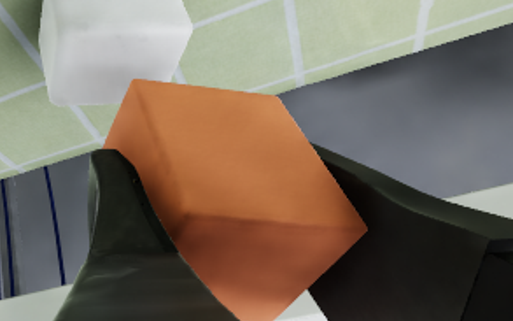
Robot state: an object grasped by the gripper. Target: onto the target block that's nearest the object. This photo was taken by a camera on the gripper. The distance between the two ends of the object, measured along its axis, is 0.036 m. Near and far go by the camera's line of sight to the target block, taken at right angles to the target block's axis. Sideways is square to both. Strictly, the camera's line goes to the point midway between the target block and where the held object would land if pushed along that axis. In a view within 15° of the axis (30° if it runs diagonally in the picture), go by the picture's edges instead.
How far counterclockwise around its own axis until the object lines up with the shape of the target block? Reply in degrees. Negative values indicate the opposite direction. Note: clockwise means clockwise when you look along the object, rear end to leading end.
9.7

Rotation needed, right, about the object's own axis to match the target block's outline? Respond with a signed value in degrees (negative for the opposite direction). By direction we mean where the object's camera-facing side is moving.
-9.7

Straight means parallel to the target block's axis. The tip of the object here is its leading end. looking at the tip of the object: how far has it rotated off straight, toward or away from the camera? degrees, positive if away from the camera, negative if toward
+12.0°

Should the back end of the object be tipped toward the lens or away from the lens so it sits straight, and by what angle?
Away from the lens, 12.0°

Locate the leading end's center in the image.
[176, 139]

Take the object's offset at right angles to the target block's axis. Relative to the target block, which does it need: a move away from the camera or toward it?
toward

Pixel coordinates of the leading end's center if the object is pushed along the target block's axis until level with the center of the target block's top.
[153, 74]

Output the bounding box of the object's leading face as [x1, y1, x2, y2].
[86, 75, 278, 190]

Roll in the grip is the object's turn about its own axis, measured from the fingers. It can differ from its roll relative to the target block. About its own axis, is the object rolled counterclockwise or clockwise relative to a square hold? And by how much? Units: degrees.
Clockwise, 11.7 degrees

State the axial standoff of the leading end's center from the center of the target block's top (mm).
20.1 mm

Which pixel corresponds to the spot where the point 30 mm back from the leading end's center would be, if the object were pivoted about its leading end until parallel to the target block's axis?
[218, 264]

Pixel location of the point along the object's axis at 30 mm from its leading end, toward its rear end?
[222, 250]

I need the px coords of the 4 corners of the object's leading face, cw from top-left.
[131, 75], [278, 93], [212, 190], [86, 179]
